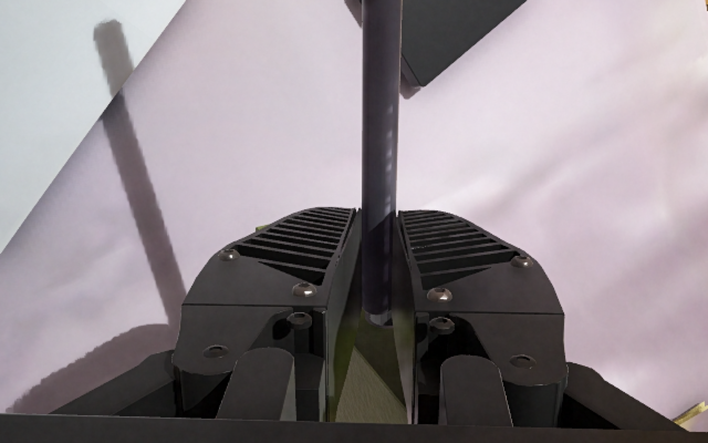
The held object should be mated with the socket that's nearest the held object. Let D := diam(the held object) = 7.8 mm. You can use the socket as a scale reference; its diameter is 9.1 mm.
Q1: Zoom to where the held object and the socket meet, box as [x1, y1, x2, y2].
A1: [270, 180, 470, 380]
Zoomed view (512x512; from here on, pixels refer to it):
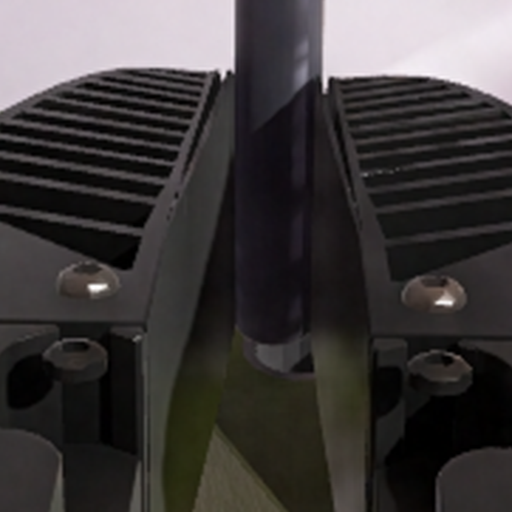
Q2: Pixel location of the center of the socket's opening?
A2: (298, 346)
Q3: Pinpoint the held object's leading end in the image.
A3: (274, 327)
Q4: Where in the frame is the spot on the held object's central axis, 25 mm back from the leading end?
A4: (278, 95)
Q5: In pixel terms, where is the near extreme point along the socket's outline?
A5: (298, 374)
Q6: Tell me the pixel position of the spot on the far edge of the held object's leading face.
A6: (274, 304)
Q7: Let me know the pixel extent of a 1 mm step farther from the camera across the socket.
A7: 5.8
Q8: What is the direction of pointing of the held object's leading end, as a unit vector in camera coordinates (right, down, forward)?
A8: [0.00, 0.89, 0.45]
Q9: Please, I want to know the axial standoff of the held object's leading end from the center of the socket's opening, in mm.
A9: 5 mm
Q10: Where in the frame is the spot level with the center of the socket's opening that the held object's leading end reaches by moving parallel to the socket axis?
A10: (273, 369)
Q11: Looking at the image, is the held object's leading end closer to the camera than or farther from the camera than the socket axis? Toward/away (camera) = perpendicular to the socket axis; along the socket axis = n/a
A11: Closer
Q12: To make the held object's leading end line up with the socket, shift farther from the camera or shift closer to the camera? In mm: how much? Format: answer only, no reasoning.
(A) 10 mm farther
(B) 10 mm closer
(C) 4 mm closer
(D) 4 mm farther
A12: D
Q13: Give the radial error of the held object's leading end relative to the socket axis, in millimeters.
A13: 5 mm
